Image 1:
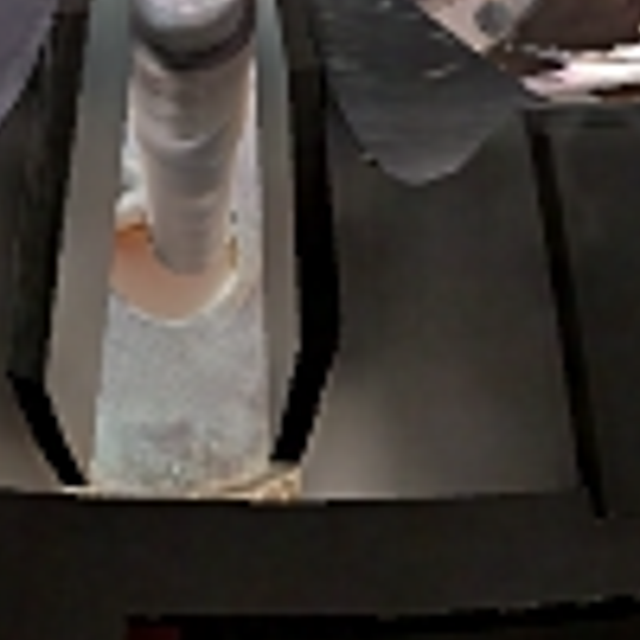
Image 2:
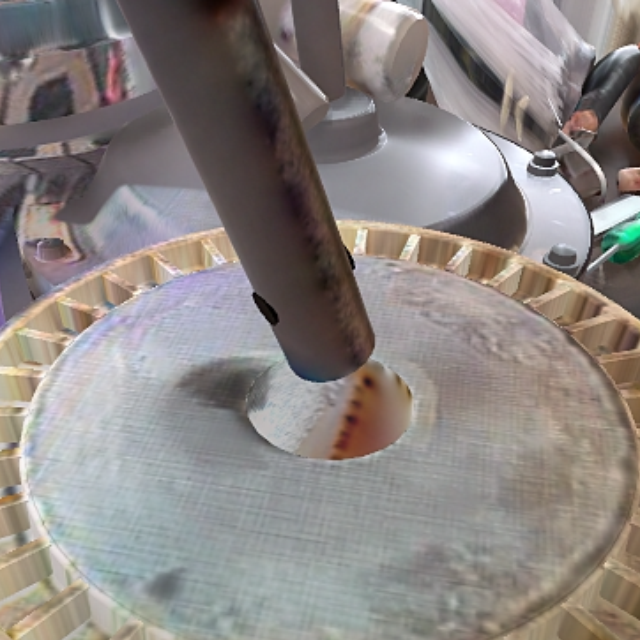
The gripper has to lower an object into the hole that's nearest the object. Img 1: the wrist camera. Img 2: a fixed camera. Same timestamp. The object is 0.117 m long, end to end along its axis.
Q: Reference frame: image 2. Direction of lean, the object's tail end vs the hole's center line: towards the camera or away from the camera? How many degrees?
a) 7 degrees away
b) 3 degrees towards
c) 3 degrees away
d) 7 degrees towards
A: d
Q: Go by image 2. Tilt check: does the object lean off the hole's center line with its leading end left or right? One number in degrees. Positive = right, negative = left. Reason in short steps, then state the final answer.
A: Leading end at x=332, y=350
30 mm back along its center line: x=264, y=185
If it were straight, that would be at x=338, y=163
The difference has a component of 72.6 px left
At about 7.81 px/mm, that's 72.6 / 7.81 = 9.3 mm
Its tail end leans asin(9.3 / 30) = 18° that way, so its leading end points right
Answer: 18
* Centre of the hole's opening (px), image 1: x=170, y=249
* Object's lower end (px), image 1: x=188, y=237
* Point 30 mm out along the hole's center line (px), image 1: x=228, y=211
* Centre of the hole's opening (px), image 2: x=330, y=401
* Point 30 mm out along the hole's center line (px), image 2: x=336, y=235
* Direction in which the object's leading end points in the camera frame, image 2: [0.31, 0.63, 0.71]
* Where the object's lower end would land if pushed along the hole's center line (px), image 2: x=330, y=401
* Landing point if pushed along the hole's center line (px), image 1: x=170, y=250
